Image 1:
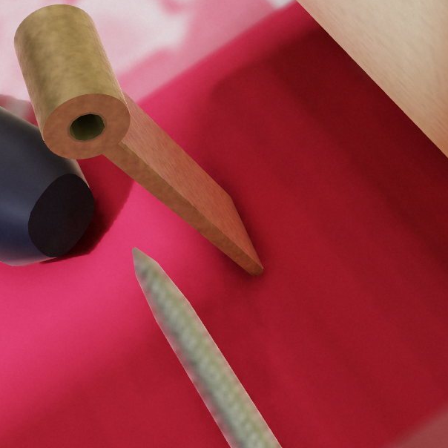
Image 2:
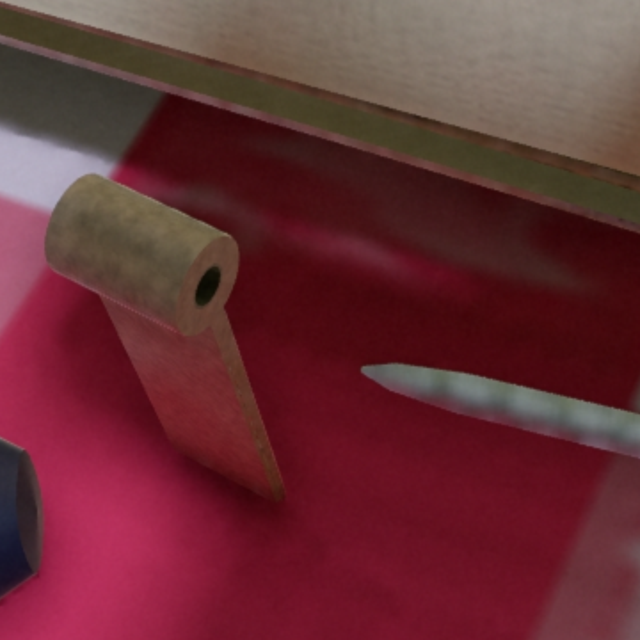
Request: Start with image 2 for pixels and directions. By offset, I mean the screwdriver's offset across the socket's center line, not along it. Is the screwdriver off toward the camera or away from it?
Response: away

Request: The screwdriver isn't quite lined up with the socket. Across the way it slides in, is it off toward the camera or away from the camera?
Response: away

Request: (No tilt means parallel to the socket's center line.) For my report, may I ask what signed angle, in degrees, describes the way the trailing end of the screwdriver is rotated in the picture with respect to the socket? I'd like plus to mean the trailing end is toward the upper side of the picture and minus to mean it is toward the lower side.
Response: +11°

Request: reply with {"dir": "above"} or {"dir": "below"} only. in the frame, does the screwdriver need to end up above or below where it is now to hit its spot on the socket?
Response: {"dir": "above"}
